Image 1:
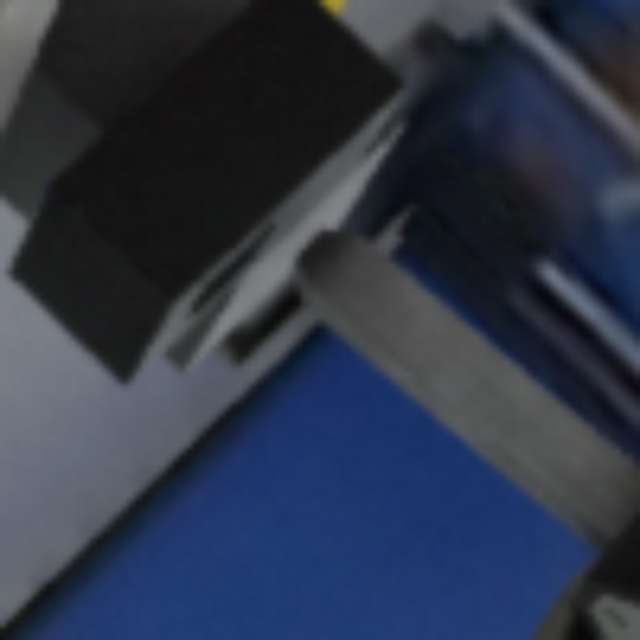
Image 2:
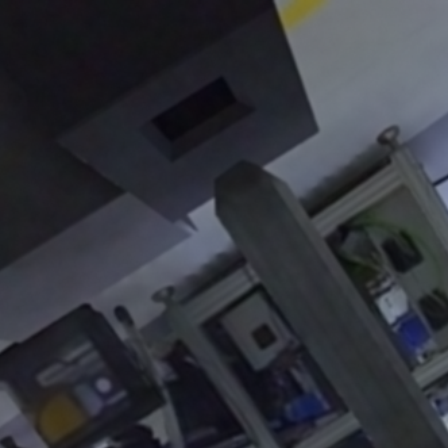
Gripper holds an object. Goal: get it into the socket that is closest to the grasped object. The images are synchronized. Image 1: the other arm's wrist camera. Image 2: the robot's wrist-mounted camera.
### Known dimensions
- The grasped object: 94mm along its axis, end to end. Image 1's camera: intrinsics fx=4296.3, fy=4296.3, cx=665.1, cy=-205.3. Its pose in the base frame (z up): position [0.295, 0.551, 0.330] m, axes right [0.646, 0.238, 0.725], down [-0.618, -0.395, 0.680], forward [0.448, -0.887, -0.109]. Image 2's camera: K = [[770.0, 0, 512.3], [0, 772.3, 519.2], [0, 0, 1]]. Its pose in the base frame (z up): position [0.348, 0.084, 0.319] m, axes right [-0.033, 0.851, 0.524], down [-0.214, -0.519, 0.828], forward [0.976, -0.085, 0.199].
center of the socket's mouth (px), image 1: [230, 271]
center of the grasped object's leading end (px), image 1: [305, 248]
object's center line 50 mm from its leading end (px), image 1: [630, 520]
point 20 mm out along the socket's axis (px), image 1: [352, 389]
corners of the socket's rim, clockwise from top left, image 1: [206, 285], [277, 219], [253, 258], [183, 323]
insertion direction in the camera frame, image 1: [-0.73, -0.68, 0.11]
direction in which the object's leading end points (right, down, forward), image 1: [-0.77, -0.63, 0.08]
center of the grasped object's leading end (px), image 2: [233, 171]
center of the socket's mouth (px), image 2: [200, 118]
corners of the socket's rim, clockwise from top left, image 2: [141, 127], [230, 72], [252, 110], [173, 159]
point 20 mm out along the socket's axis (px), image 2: [293, 261]
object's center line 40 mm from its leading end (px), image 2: [398, 416]
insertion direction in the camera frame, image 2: [-0.52, -0.83, -0.20]
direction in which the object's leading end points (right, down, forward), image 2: [-0.53, -0.81, -0.27]
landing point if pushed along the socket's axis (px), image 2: [215, 143]
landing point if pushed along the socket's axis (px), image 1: [280, 224]

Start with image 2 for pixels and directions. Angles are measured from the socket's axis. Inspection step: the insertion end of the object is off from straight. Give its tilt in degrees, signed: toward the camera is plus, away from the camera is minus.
4°

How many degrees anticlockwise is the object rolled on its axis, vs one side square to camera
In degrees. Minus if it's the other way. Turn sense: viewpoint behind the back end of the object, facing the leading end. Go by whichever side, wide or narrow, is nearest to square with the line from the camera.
14

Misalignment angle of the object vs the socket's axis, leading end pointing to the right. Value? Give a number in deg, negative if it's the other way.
-1

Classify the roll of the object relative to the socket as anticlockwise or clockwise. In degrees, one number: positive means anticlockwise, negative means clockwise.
12

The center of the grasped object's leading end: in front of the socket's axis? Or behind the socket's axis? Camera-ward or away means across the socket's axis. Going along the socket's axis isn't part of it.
behind

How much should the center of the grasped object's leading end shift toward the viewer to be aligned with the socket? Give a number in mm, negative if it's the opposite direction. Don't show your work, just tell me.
9.1

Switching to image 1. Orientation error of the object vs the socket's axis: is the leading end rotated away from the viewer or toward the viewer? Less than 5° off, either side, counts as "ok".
ok

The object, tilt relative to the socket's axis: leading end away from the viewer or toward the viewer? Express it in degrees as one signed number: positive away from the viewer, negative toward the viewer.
-1
